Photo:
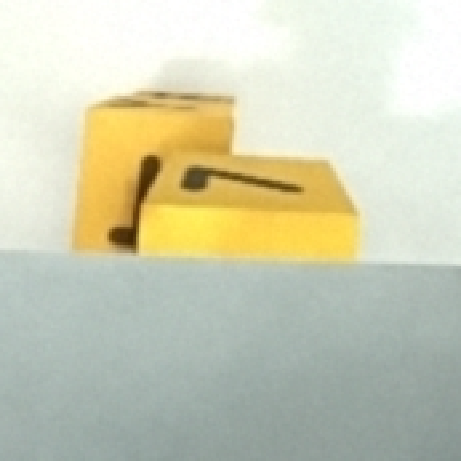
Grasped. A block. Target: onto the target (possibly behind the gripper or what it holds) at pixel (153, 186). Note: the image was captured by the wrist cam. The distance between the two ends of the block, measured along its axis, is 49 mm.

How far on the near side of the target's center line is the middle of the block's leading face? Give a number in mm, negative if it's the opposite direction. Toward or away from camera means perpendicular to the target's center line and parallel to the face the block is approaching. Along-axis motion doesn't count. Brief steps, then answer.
Leading end at (244, 233), target at (153, 186)
Gap along the axis ≈ 17.3 mm
Pushed straight on, it lands at (243, 216)
Its miss has a component of 12.4 px to the far side
Scale that way ≈ 3.01 px/mm
Offset = 12.4 / 3.01 = 4.1 mm
Final answer: -4.1
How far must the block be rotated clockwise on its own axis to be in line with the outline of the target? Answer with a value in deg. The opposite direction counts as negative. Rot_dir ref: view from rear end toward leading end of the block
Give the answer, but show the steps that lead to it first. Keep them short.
Across its leading end, its midline runs from (164, 230) to (323, 237)
Matched to the target, that would run from (164, 228) to (323, 239)
So it's rolled about 1° counterclockwise
Final answer: 1
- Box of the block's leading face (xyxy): [158, 150, 329, 315]
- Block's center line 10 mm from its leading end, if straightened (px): (245, 245)
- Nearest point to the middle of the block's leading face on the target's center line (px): (145, 200)
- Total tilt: 3 deg
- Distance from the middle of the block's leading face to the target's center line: 32.6 mm
